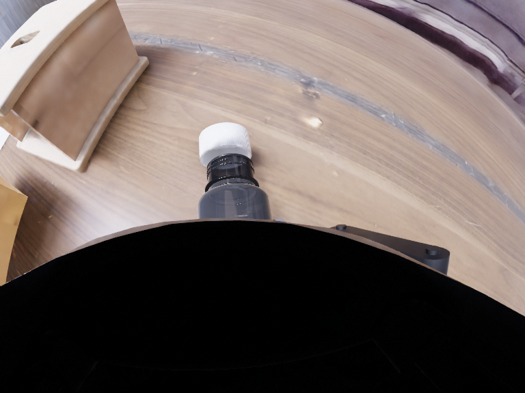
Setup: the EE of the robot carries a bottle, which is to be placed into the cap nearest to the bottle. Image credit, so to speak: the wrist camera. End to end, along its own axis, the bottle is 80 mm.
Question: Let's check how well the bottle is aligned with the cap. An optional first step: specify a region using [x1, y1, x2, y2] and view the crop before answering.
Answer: [170, 120, 290, 240]
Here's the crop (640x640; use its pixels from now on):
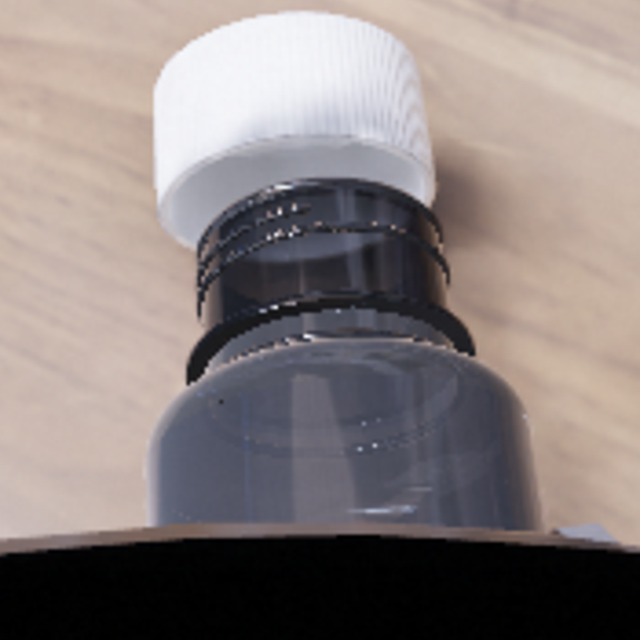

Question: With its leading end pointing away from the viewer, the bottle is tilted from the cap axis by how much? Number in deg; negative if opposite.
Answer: 8.1

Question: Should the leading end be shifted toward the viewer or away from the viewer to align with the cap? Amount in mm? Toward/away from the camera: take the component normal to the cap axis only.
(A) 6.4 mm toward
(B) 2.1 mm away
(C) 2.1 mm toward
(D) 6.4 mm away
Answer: C
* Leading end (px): (320, 247)
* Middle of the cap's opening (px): (297, 204)
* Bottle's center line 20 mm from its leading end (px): (332, 381)
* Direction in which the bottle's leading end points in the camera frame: [-0.14, -0.89, 0.43]
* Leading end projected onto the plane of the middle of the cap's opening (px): (316, 210)
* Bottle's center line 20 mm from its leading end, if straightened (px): (335, 390)
